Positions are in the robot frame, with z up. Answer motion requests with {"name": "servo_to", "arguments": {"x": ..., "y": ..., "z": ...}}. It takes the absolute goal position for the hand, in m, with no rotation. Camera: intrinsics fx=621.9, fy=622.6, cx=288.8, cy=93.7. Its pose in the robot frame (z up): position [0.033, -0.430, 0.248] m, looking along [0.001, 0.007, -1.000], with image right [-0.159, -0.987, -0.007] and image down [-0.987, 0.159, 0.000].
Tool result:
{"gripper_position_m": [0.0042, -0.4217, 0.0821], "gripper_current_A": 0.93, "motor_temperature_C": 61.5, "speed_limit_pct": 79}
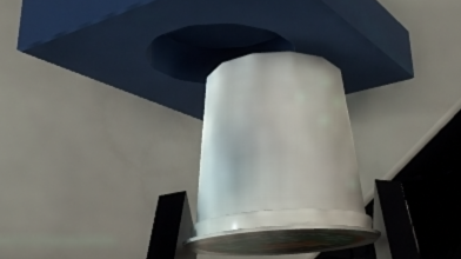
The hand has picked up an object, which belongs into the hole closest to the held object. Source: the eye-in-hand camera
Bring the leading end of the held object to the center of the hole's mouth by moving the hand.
{"name": "servo_to", "arguments": {"x": 0.0114, "y": -0.4090, "z": 0.0902}}
